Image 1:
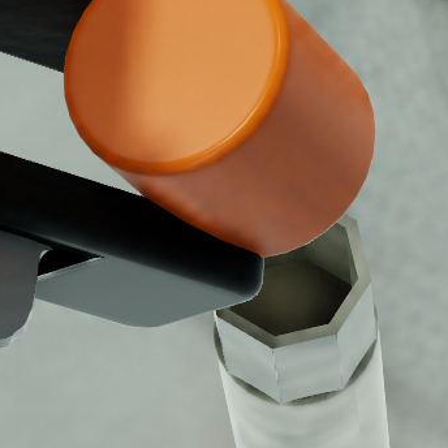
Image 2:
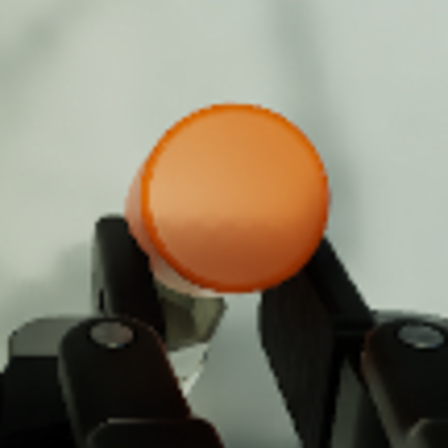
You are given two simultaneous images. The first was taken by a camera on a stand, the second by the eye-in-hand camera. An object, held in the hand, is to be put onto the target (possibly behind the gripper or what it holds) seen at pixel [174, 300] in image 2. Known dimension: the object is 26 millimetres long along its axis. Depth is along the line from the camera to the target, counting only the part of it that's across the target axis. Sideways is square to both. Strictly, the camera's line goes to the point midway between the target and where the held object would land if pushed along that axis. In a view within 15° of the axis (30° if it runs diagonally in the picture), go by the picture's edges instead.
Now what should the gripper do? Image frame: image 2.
Tilt the object's back end 6.5° left and 18.2° away from the camera, pivoting on its lower end. Then push it straight on.
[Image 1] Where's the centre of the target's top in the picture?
(286, 268)
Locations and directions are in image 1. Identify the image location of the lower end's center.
(269, 151)
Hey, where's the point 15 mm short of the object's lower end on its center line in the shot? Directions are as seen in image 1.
(215, 99)
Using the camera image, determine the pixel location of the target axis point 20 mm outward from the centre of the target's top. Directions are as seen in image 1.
(279, 208)
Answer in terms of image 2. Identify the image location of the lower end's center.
(205, 214)
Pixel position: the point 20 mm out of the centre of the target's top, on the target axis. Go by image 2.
(188, 259)
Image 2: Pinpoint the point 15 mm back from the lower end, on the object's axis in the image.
(221, 205)
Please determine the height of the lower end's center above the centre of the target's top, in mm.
38
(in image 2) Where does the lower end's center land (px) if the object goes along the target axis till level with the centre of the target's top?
(175, 302)
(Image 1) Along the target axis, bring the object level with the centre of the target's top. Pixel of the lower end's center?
(284, 269)
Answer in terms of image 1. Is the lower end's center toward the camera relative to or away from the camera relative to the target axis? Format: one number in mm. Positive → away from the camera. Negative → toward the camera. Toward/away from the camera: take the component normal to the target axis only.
0
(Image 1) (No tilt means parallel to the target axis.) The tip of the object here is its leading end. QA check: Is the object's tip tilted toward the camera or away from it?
The tip is tilted 3.8° toward the camera.
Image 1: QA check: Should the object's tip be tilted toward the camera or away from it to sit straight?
The tip should be tilted 3.8° away from the camera.
